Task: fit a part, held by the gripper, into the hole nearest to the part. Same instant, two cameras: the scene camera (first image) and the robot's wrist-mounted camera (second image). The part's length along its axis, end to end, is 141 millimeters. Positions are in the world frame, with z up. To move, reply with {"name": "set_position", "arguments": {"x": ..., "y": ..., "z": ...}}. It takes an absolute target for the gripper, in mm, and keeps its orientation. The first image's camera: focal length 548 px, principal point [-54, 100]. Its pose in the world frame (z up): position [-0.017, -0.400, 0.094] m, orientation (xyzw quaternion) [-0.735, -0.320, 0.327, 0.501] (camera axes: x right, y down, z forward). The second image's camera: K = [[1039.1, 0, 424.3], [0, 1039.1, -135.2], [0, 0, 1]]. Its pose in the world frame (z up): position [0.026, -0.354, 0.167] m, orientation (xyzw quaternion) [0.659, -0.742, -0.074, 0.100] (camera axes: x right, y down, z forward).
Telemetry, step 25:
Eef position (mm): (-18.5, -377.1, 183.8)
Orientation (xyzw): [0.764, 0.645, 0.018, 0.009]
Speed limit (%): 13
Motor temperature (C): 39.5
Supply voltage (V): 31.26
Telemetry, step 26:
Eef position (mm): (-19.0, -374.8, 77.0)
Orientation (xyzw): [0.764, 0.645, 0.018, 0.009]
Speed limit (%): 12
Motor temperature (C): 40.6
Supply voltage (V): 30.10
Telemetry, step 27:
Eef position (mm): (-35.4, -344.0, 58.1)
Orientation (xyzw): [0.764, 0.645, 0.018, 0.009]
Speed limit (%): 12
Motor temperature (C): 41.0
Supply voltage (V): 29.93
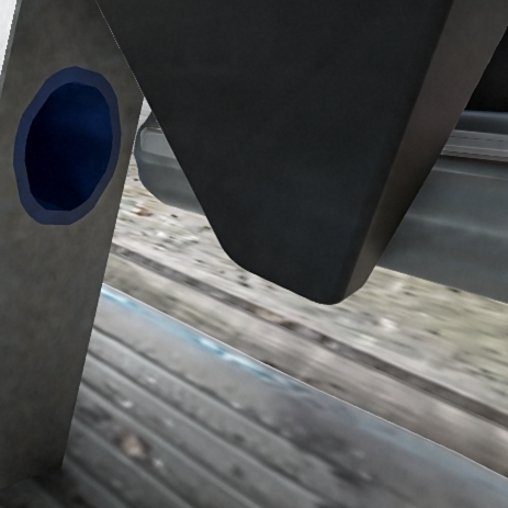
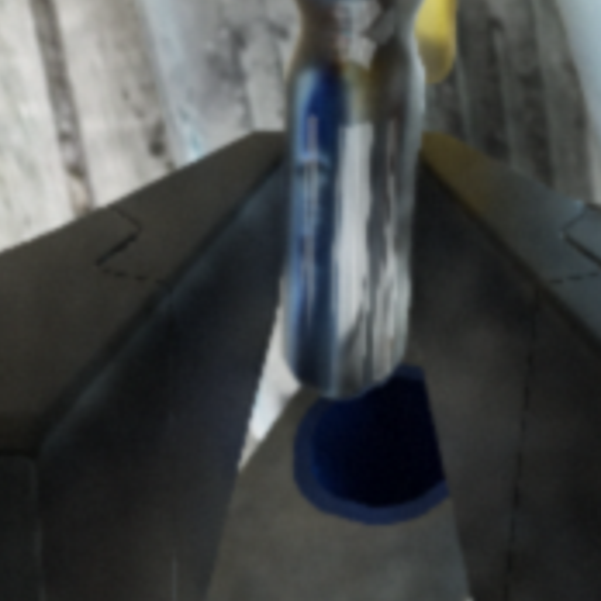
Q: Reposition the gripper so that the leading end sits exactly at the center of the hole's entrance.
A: {"name": "set_position", "arguments": {"x": -47.9, "y": -348.3, "z": 56.5}}
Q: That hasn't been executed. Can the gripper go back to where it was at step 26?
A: {"name": "set_position", "arguments": {"x": -19.0, "y": -374.8, "z": 77.0}}
